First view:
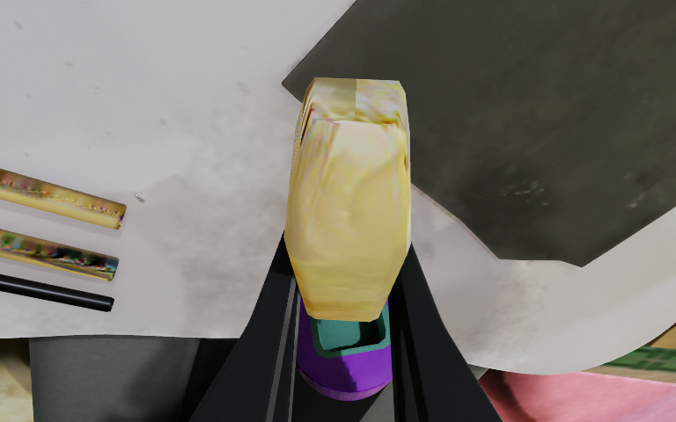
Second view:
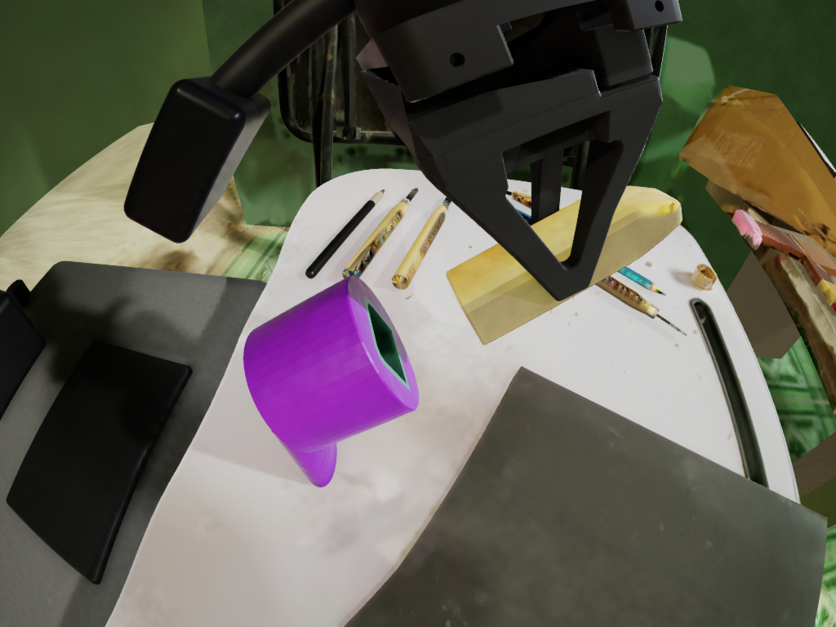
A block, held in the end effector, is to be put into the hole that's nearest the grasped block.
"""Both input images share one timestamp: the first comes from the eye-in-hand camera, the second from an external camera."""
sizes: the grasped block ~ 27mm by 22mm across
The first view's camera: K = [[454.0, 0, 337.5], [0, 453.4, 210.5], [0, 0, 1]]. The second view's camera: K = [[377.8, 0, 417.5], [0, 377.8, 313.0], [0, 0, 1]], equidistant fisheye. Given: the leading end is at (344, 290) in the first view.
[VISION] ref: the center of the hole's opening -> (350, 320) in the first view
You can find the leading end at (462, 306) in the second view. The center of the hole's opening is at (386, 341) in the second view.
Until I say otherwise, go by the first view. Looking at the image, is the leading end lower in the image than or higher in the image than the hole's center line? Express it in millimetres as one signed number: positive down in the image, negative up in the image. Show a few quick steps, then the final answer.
Leading end at (344, 290), hole at (350, 320)
Gap along the axis ≈ 31.9 mm
Pushed straight in, it lands at (342, 311)
Its miss has a component of 8.3 px up in the image
Scale that way ≈ 2.35 px/mm
Offset = 8.3 / 2.35 = 3.5 mm
Answer: -3.5

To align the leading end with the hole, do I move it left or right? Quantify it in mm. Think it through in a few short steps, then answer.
Leading end at (344, 290), hole at (350, 320)
Gap along the axis ≈ 31.9 mm
Pushed straight in, it lands at (342, 311)
Its miss has a component of 7.3 px left
Scale that way ≈ 2.35 px/mm
Offset = 7.3 / 2.35 = 3.1 mm
Answer: Right, 3.1 mm

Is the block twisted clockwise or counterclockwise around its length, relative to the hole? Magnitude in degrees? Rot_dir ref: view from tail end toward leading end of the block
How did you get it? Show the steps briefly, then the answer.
Across its leading end, its midline runs from (307, 288) to (381, 292)
Matched to the hole, that would run from (307, 296) to (380, 284)
So it's rolled about 13° clockwise
Answer: Clockwise, 13°

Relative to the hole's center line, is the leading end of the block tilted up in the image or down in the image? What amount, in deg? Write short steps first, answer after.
Leading end at (344, 290)
50 mm back along its center line: (346, 245)
If it were straight, that would be at (347, 235)
The difference has a component of 8.9 px down in the image
At about 3.5 px/mm, that's 8.9 / 3.5 = 2.5 mm
Its tail end leans asin(2.5 / 50) = 3° that way, so its leading end points up in the image
Answer: Up, 3°

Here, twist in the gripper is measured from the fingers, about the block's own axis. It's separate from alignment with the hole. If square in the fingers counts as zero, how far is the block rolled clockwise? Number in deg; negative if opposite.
2

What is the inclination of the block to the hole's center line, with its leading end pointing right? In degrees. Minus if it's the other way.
0
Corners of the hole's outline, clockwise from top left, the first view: (313, 299), (376, 288), (388, 341), (321, 353)
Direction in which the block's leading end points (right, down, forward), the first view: [0.00, 0.40, 0.92]
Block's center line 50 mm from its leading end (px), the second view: (573, 245)
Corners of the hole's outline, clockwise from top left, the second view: (365, 298), (391, 330), (406, 383), (379, 355)
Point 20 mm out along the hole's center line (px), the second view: (432, 318)
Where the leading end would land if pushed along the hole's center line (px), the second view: (389, 341)

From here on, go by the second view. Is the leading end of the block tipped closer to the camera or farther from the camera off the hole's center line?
Farther

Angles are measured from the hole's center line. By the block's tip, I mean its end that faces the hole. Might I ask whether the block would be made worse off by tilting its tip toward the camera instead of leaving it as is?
No

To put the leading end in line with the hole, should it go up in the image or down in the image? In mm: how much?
Up, 0.7 mm

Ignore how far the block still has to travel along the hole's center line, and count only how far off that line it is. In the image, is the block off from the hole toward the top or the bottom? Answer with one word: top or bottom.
bottom
